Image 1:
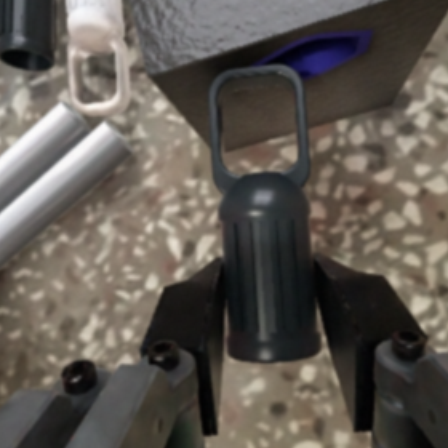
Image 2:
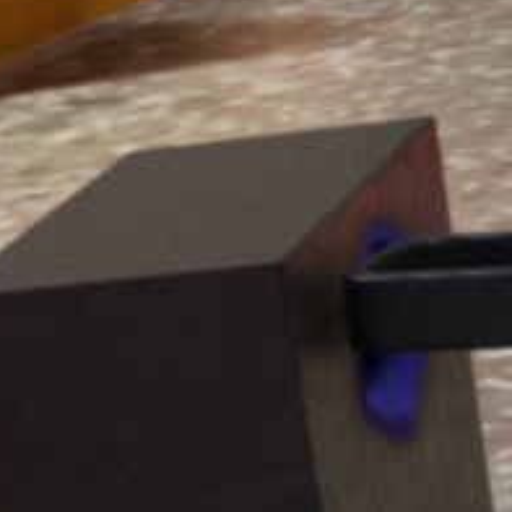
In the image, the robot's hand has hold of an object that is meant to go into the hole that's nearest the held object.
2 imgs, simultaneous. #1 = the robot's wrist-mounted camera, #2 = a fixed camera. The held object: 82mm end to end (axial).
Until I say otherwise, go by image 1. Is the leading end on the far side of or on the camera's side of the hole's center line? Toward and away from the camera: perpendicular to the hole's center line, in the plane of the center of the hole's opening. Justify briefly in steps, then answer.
Image 1: leading end at [254, 72], hole at [306, 60]
Image 2: leading end at [369, 294], hole at [389, 329]
Let g be the gap along the axis, d the offset away from image 1's camera, and s the offset to the right in image 1
s ≈ -15.8 mm
In image 1 it looks -1.8 mm out along the axis: 0.92 g + 0.39 d + 0.02 s = -1.8
In image 2 it looks -4.8 mm across the axis (down is positive): 0.96 d - 0.29 s = -4.8
Solving: g = 2.5 mm, d = -9.8 mm
=> Camera's side
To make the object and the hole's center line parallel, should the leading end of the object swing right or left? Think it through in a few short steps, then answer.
Leading end at [254, 72]
50 mm back along its center line: [266, 240]
If it were straight, that would be at [296, 235]
The difference has a component of 30.4 px left
At about 3.46 px/mm, that's 30.4 / 3.46 = 8.8 mm
Its tail end leans asin(8.8 / 50) = 10° that way, so its leading end points right
=> Left
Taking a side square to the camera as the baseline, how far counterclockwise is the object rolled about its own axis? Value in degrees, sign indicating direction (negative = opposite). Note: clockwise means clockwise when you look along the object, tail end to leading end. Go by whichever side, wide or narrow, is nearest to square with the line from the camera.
2
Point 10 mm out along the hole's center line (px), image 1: [314, 91]
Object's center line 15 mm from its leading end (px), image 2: [476, 289]
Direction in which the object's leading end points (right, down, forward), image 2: [-0.85, 0.01, 0.53]
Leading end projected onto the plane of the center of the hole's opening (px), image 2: [350, 296]
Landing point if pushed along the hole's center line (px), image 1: [252, 64]
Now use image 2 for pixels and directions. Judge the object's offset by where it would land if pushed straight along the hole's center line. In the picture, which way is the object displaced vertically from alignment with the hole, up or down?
Up
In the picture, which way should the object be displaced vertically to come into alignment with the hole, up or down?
Down
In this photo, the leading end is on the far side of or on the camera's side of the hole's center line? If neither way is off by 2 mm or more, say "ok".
Camera's side
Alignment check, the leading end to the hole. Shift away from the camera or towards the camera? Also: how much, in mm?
Away, 17.9 mm
